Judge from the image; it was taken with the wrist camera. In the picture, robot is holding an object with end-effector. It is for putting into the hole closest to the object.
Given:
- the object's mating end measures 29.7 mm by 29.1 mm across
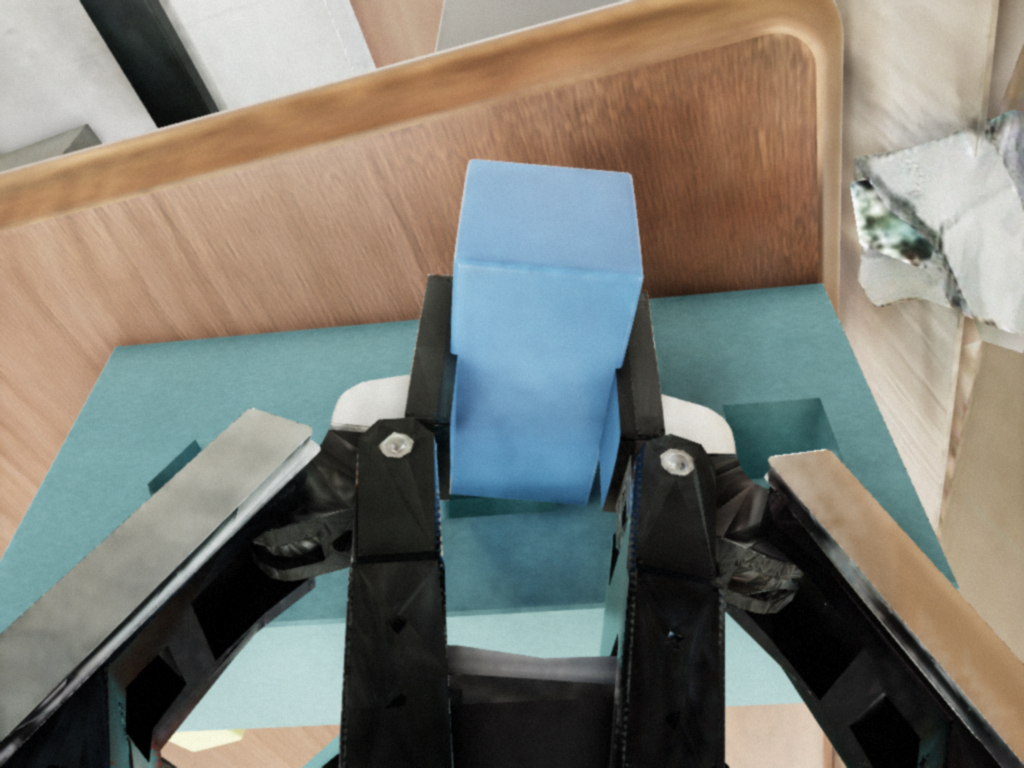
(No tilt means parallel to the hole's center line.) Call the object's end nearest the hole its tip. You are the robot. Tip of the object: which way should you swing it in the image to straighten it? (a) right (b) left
a

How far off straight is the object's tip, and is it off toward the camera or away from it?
4.1°, away from the camera

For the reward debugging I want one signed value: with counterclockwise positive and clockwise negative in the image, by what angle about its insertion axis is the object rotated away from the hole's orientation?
-2.5°

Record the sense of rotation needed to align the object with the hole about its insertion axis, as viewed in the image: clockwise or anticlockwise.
anticlockwise

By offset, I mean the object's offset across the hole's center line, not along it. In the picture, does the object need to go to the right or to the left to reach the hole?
It needs to go to the left.

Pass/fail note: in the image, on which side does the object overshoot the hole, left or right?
Right

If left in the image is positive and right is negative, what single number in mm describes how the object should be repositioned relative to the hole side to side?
+7.3 mm
